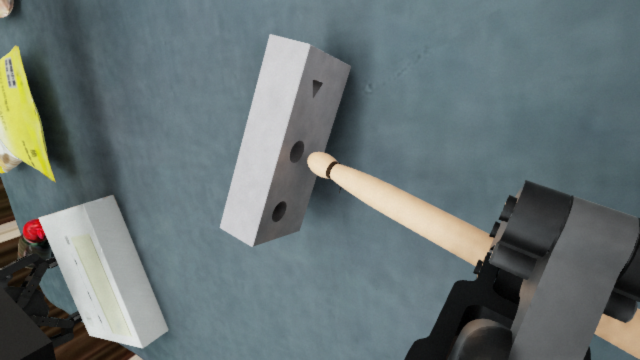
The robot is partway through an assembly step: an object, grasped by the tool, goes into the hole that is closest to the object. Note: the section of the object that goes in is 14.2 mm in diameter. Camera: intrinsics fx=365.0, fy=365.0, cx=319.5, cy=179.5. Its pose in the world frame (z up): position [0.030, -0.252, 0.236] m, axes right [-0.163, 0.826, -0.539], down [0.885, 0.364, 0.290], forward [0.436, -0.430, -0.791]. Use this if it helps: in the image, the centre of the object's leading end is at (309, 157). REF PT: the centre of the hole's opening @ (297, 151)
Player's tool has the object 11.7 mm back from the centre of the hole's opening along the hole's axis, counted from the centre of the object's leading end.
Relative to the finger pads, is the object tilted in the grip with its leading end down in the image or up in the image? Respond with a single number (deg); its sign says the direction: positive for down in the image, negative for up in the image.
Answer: 0
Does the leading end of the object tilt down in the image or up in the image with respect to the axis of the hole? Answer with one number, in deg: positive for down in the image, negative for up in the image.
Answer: -4
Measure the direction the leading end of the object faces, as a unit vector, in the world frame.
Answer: [0.01, -0.98, -0.19]
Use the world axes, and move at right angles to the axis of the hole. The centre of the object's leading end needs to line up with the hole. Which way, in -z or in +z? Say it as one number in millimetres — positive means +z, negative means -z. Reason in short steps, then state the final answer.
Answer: Move down in the image ≈ -0.3 mm, along [0.90, 0.00, 0.44]
Move away from the camera ≈ 2.8 mm, along [0.44, 0.00, -0.90]
z: -0.3 × 0.44 + 2.8 × -0.9 = -2.7 mm
Final answer: -2.7
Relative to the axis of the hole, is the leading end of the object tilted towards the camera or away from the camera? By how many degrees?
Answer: 10° away
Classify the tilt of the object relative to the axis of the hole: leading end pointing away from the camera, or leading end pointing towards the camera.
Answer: away
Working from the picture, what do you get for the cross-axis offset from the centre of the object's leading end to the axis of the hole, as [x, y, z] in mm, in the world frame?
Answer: [0.9, 0.0, -2.6]
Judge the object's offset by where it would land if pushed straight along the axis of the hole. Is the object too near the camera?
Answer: Yes
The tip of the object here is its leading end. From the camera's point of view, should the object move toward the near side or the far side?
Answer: Toward the far side.
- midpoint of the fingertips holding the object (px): (512, 269)
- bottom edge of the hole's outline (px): (292, 162)
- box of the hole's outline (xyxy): [289, 140, 304, 163]
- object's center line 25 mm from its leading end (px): (339, 173)
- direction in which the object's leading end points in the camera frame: [-0.71, -0.41, 0.58]
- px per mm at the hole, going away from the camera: 0.8
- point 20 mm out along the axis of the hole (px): (322, 162)
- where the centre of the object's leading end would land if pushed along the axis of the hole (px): (294, 151)
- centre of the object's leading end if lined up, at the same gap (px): (312, 158)
